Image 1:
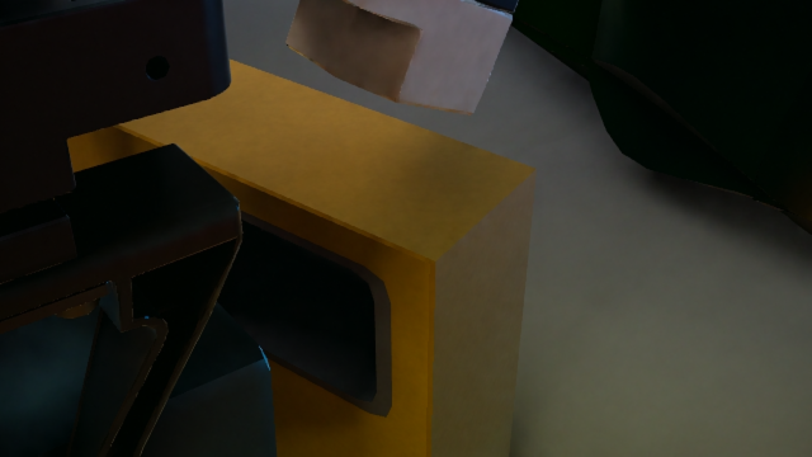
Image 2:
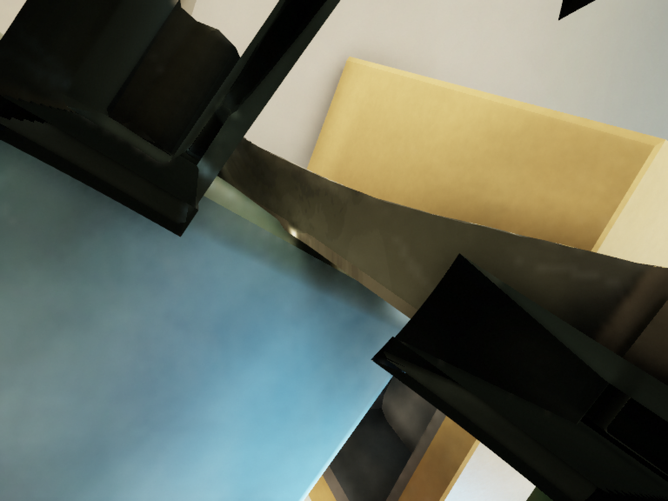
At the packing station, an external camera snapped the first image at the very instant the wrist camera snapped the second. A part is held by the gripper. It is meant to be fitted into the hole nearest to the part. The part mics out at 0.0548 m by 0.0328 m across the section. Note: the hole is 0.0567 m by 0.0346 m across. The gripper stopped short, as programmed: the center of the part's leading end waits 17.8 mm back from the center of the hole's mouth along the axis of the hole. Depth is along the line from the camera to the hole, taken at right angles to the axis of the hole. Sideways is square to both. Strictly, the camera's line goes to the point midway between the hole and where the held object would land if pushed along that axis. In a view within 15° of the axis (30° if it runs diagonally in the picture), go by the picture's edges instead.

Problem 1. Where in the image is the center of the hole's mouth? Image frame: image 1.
[266, 294]

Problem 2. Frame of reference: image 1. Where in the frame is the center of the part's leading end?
[212, 343]

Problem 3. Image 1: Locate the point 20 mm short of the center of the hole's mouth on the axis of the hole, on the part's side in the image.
[197, 348]

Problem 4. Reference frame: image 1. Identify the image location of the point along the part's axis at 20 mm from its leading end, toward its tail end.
[114, 383]

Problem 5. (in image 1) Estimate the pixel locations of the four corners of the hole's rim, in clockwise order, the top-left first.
[159, 181], [373, 280], [377, 409], [181, 305]

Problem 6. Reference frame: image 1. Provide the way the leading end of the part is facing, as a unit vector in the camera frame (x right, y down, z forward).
[0.80, -0.31, 0.52]

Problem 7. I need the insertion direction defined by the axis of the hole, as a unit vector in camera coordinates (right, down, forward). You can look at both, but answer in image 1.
[0.58, -0.49, 0.66]

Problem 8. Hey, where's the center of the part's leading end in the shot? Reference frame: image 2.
[307, 387]

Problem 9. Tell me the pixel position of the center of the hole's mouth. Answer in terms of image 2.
[375, 375]

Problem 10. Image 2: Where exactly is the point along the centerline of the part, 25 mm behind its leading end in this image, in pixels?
[207, 363]

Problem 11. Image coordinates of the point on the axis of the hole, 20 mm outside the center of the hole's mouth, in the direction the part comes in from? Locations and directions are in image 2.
[300, 378]

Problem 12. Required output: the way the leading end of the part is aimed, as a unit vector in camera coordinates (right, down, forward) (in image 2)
[0.62, 0.37, 0.69]

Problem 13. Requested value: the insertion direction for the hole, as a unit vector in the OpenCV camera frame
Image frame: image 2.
[0.80, 0.13, 0.58]

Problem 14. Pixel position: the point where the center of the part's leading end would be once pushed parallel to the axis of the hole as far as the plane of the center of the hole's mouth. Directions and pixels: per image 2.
[373, 383]

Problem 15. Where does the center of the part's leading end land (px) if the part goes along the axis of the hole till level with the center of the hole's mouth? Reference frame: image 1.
[273, 295]

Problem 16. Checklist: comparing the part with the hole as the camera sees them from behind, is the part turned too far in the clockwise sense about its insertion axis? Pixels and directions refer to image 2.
No

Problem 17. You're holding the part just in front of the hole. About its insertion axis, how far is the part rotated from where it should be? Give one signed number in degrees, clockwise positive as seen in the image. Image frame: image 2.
-3°

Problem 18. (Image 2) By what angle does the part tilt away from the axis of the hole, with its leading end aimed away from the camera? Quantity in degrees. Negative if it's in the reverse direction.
15

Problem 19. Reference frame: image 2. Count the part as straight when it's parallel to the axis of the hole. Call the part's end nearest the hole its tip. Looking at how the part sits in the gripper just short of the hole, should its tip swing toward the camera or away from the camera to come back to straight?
Its tip should swing 15° toward the camera.

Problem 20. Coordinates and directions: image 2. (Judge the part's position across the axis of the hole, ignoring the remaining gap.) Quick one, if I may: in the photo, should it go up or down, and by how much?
Up, 1.8 mm

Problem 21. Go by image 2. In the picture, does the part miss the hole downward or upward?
It misses downward in the picture.

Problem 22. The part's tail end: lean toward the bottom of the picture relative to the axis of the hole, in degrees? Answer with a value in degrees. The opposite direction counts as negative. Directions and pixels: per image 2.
-11

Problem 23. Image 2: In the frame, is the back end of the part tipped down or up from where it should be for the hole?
up

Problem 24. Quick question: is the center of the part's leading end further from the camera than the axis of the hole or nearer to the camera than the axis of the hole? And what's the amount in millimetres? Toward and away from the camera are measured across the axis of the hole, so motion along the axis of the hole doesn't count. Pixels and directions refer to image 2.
further, 0.8 mm

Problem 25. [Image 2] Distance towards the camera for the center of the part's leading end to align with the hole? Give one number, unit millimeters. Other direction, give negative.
0.8

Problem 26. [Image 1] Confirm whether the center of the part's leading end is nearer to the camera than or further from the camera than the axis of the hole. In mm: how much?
nearer, 1.7 mm

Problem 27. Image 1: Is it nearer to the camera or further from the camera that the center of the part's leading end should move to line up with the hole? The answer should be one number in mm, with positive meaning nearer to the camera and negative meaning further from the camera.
-1.7

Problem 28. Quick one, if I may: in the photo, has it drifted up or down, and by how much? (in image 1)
Down, 1.1 mm
